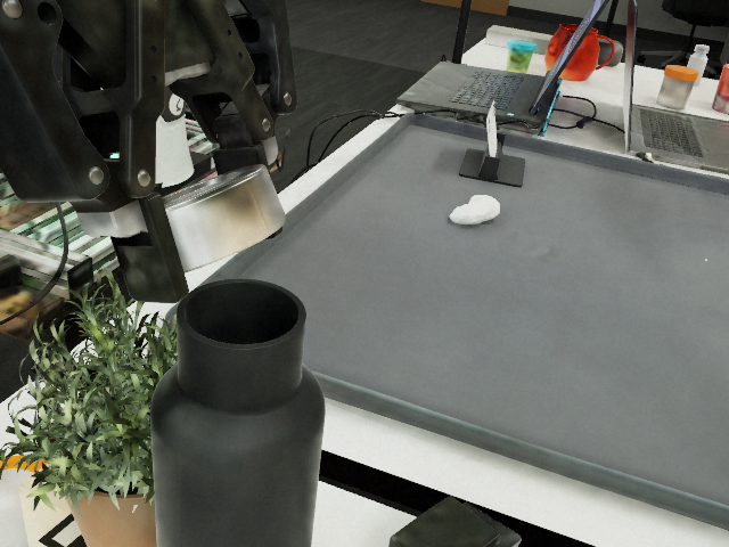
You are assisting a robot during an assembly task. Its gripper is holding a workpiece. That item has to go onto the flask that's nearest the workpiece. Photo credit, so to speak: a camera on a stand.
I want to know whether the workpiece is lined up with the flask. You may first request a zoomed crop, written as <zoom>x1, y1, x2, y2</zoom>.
<zoom>10, 90, 370, 450</zoom>
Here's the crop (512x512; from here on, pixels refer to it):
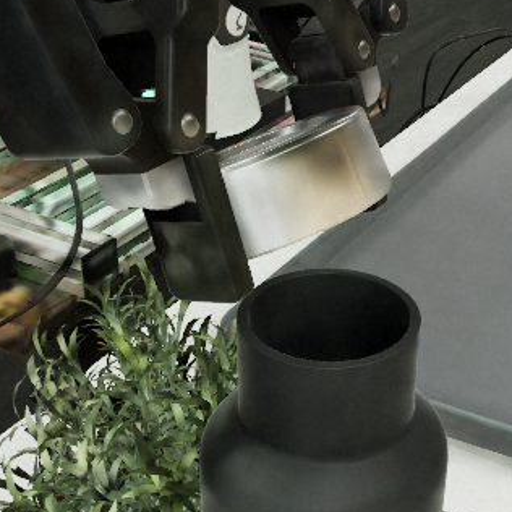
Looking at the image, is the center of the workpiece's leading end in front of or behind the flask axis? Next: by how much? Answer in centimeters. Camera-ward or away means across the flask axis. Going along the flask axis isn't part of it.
Behind, 0.8 cm
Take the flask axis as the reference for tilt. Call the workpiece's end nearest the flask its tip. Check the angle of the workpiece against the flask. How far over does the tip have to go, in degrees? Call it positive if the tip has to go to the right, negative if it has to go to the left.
-24°
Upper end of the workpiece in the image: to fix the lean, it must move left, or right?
right
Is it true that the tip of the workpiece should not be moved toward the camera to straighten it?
Yes
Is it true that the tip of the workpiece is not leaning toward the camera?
No
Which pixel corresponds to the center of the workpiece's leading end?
[293, 223]
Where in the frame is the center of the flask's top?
[330, 313]
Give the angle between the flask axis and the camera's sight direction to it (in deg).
57 deg
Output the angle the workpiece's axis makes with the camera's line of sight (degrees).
81 deg
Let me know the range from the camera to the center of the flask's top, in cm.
27.9 cm
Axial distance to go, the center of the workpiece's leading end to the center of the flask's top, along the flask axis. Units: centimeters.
2.3 cm
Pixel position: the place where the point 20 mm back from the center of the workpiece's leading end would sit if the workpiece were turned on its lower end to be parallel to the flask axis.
[293, 154]
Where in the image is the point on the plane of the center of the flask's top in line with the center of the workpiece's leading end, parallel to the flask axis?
[292, 297]
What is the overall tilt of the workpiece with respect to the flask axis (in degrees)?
29 deg
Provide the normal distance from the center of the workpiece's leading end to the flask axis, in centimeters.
1.3 cm
